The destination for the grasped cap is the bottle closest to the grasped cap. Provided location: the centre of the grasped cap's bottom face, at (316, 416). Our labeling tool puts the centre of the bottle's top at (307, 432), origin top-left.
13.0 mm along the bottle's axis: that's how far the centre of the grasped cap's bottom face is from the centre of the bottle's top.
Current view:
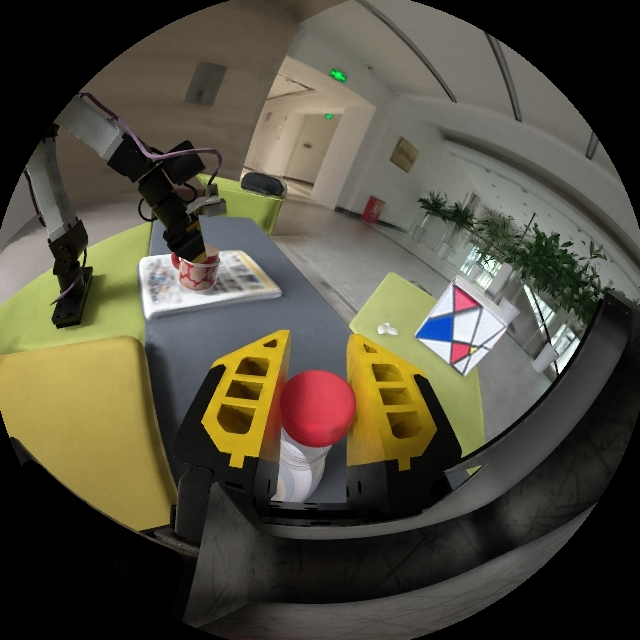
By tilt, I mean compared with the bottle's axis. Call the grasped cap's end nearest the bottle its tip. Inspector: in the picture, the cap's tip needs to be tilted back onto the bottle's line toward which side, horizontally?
Left

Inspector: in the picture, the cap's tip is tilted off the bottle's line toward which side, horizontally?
Right

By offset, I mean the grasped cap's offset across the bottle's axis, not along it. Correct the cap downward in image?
Yes

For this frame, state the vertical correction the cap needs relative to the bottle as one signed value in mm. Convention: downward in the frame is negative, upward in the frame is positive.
-2.5 mm

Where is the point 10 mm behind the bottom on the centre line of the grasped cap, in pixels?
(317, 405)

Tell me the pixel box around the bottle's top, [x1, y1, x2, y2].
[278, 408, 333, 459]

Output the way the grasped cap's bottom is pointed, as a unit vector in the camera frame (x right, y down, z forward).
[-0.08, 0.80, 0.59]

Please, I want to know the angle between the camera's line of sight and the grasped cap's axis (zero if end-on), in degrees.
30°

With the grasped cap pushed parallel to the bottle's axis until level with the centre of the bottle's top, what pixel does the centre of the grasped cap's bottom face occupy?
(307, 428)
